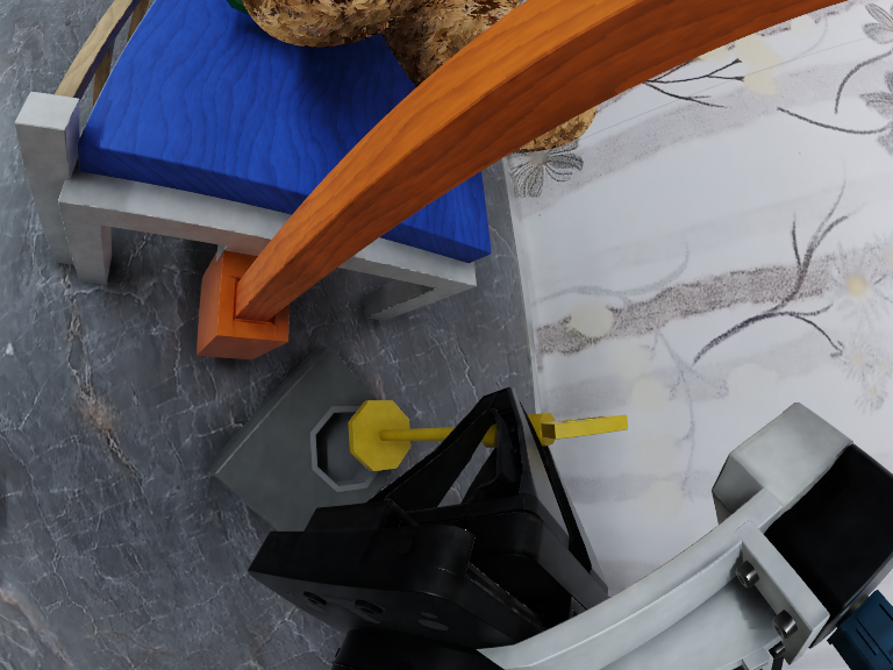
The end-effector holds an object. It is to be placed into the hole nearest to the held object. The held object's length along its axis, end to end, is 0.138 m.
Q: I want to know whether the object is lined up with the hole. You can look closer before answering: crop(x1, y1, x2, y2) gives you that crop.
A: crop(250, 270, 590, 610)
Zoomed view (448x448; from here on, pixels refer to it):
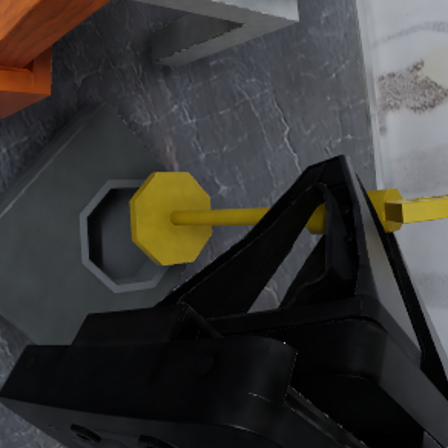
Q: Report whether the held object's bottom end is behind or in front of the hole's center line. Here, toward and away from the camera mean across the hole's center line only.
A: behind
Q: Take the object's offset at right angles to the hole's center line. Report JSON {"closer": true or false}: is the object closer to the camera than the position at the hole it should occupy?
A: {"closer": false}
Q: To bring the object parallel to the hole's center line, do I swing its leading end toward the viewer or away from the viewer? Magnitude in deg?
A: away, 1°
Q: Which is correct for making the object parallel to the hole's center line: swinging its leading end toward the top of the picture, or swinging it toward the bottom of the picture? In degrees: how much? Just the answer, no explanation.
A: 0°
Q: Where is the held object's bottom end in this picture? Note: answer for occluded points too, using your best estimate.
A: [169, 218]
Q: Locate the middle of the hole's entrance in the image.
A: [131, 235]
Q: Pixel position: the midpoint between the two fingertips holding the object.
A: [343, 190]
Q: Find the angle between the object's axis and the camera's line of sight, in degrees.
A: 35°
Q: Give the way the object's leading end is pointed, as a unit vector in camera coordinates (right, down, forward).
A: [-0.70, 0.19, 0.69]
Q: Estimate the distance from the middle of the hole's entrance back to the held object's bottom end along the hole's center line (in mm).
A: 4.5 mm
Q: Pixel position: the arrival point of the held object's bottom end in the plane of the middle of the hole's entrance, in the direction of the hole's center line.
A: [163, 218]
